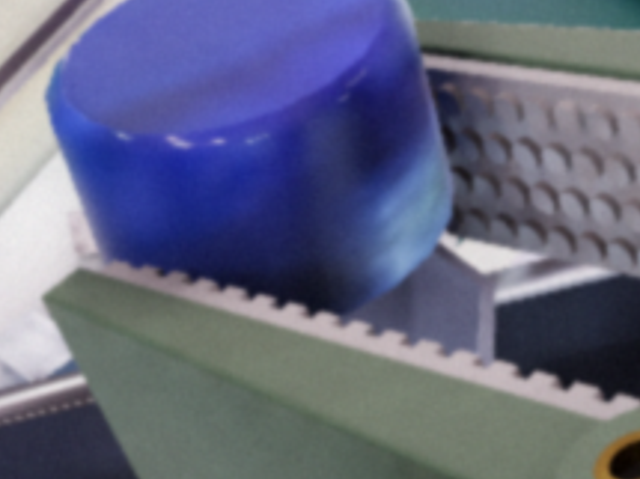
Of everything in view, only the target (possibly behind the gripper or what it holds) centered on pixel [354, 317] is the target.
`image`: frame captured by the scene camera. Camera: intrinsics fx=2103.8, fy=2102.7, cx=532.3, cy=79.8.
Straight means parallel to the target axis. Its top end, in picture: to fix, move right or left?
right
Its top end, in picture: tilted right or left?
left
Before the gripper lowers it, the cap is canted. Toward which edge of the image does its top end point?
Left
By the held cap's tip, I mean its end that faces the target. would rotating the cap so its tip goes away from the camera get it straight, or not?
yes
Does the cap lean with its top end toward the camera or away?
away
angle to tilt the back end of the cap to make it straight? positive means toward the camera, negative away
+5°
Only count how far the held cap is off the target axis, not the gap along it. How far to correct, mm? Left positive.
-6.9 mm
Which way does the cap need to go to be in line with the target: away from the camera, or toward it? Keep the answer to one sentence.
It needs to go toward the camera.
